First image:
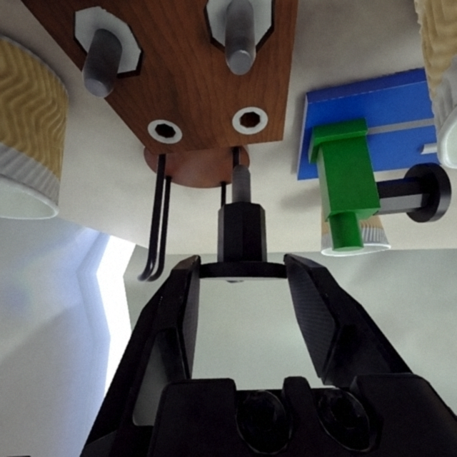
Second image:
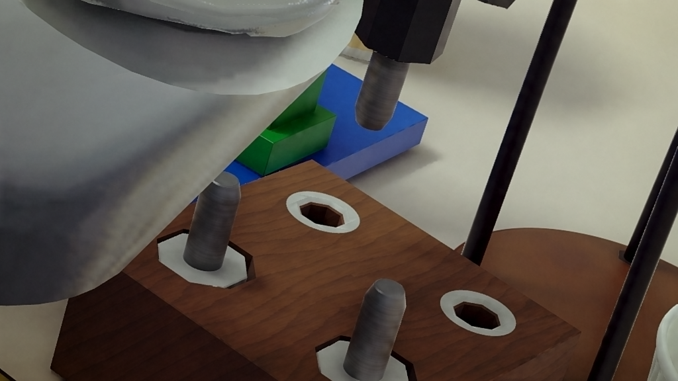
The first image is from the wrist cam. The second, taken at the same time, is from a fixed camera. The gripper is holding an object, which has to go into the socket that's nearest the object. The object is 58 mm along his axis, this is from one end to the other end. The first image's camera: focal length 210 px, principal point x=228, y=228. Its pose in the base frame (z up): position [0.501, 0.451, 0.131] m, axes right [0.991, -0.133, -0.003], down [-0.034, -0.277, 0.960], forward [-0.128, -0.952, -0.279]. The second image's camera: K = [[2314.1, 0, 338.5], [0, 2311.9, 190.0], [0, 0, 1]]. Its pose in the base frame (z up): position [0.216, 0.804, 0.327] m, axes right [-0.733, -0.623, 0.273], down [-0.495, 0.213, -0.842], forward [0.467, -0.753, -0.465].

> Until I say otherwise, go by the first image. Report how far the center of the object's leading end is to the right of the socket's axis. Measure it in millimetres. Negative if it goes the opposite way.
-5.5
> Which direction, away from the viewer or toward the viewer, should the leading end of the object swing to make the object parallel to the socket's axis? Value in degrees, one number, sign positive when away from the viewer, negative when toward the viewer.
1
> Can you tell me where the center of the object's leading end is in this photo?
x=241, y=167
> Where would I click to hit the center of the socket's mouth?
x=249, y=121
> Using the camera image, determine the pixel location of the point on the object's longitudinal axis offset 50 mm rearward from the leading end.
x=242, y=261
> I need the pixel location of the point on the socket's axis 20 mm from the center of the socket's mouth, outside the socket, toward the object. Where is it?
x=250, y=151
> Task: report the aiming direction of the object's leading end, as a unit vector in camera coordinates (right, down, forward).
[0.01, -0.96, 0.27]
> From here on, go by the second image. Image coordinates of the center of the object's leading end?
x=369, y=124
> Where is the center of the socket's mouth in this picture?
x=323, y=212
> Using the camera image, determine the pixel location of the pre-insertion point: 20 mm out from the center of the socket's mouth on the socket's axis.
x=344, y=147
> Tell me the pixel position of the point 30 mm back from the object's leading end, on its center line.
x=404, y=21
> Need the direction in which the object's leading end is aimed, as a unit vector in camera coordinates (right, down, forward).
[-0.28, 0.84, 0.46]
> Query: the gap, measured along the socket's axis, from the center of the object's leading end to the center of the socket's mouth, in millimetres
30.2 mm
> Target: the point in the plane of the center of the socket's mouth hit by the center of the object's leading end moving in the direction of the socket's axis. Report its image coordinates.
x=336, y=222
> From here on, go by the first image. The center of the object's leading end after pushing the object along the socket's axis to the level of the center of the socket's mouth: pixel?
x=240, y=121
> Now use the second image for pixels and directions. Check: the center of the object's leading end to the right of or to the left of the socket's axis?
Right
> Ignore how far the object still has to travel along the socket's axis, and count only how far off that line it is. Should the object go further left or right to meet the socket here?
left
